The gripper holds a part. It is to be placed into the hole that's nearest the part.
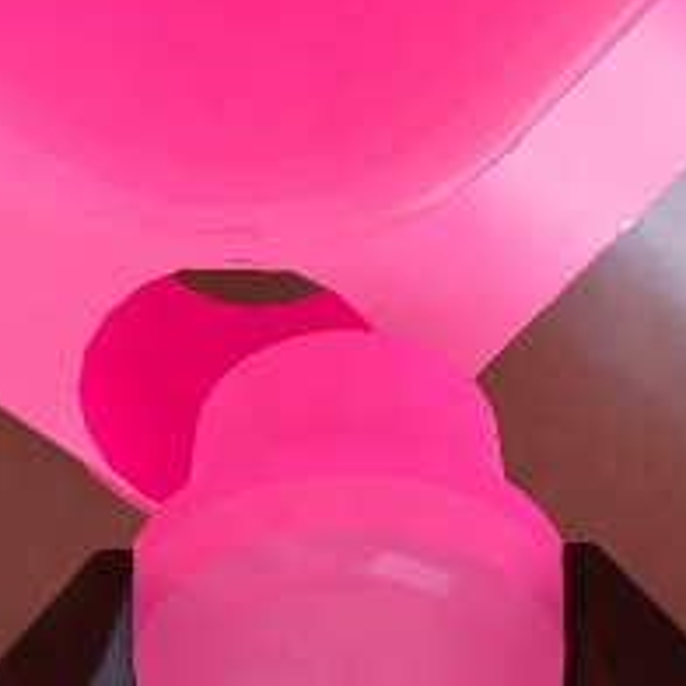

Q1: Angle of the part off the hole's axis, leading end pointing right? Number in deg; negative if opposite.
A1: 0

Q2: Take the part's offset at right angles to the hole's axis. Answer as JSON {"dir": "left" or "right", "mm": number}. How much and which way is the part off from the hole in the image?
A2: {"dir": "right", "mm": 8}

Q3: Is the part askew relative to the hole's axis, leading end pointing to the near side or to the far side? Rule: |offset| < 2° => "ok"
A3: Near side

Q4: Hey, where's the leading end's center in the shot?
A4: (346, 445)

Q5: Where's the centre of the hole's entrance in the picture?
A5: (237, 395)

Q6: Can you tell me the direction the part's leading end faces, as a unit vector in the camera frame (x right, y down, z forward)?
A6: [0.00, -0.50, 0.87]

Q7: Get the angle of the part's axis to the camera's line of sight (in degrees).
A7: 45°

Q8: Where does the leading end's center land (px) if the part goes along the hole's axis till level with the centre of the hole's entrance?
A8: (345, 398)

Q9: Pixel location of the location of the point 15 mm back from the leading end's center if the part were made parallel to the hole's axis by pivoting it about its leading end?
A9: (348, 588)
